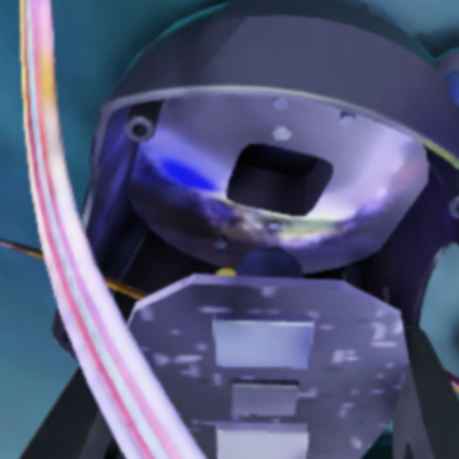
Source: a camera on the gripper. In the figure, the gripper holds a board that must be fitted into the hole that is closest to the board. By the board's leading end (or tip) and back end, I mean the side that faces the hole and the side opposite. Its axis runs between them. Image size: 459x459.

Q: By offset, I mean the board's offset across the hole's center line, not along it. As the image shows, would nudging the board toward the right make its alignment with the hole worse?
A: No

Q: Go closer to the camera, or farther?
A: Farther.
